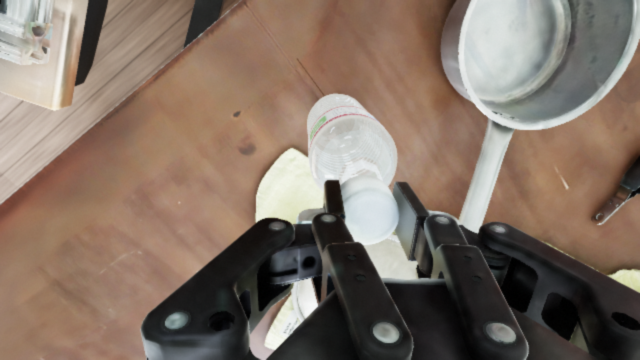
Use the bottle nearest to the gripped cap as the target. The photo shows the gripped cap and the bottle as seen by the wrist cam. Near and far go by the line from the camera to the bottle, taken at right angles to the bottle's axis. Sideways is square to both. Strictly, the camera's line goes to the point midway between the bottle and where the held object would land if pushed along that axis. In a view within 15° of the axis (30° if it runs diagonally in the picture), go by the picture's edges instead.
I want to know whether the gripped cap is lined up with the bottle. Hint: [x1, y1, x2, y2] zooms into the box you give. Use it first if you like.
[310, 110, 450, 250]
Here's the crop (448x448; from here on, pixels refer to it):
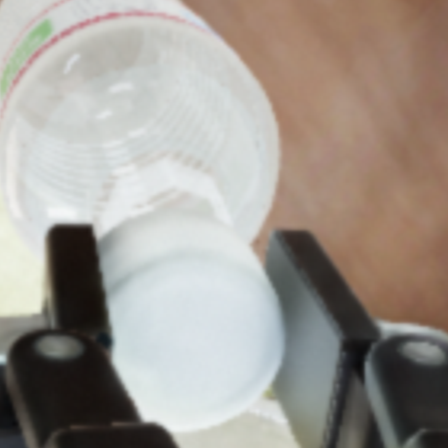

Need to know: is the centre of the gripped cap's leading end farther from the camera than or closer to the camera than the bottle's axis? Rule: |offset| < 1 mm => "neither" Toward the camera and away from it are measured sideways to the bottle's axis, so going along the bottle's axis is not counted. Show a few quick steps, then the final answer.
Leading end at [167, 297], bottle at [173, 241]
Gap along the axis ≈ 36.5 mm
Pushed straight on, it lands at [136, 215]
Its miss has a component of 37.6 px closer to the camera
Scale that way ≈ 4.92 px/mm
Offset = 37.6 / 4.92 = 7.6 mm
Answer: Closer

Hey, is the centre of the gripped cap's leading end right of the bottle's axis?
No

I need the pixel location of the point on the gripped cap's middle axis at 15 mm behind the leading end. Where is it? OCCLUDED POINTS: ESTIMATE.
[184, 340]

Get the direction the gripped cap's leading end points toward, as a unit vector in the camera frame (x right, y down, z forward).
[-0.04, -0.36, 0.93]

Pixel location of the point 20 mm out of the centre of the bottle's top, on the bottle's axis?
[192, 284]

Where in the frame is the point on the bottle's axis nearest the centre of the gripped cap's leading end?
[211, 326]

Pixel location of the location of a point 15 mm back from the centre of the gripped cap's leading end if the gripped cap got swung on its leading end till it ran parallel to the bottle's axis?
[184, 340]
